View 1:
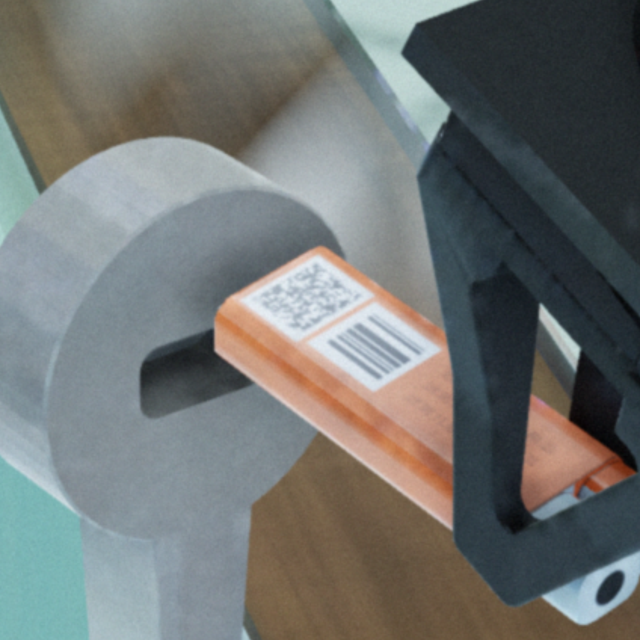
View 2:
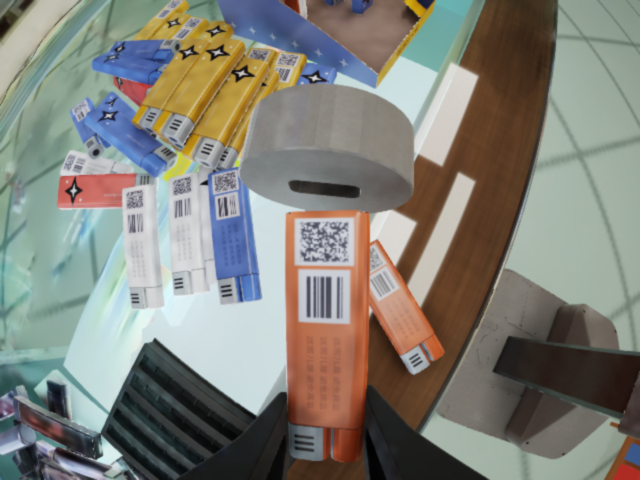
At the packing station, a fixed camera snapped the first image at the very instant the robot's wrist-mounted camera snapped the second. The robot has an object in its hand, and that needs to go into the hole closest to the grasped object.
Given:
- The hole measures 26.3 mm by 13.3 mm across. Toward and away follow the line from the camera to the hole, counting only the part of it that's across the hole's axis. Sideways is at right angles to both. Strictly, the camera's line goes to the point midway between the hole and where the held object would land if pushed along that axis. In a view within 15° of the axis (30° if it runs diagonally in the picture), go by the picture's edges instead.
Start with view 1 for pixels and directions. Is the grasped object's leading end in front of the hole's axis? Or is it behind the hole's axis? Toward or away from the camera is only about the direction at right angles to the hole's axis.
in front
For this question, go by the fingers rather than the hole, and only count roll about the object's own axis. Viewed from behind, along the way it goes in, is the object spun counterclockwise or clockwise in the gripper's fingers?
counterclockwise
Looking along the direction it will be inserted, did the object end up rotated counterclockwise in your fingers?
Yes
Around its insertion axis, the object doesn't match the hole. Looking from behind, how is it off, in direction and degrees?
Counter-clockwise by 8°
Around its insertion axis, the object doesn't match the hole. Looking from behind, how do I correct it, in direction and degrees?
Clockwise by 8°
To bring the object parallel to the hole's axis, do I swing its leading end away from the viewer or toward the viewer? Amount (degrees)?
away, 11 degrees
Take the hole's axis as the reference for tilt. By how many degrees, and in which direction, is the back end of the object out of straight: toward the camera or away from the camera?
11°, away from the camera
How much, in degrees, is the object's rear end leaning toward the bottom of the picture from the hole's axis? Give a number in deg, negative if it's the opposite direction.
+3
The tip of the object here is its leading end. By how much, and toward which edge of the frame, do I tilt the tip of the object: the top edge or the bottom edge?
3° toward the bottom edge
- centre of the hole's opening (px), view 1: [205, 366]
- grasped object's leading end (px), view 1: [270, 299]
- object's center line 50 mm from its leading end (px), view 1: [487, 458]
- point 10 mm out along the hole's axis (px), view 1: [240, 390]
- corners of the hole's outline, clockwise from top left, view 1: [139, 353], [269, 309], [268, 379], [139, 424]
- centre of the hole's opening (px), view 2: [324, 189]
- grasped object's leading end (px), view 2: [327, 212]
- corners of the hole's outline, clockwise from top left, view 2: [286, 179], [362, 186], [359, 199], [291, 192]
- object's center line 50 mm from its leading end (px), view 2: [327, 373]
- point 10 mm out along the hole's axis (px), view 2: [321, 215]
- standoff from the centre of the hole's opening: 13.7 mm
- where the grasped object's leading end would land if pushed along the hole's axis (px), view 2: [332, 171]
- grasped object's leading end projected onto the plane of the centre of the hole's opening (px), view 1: [220, 267]
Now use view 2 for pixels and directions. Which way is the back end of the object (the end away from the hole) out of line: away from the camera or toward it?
Away from the camera
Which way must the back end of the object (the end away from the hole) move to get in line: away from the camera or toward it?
Toward it
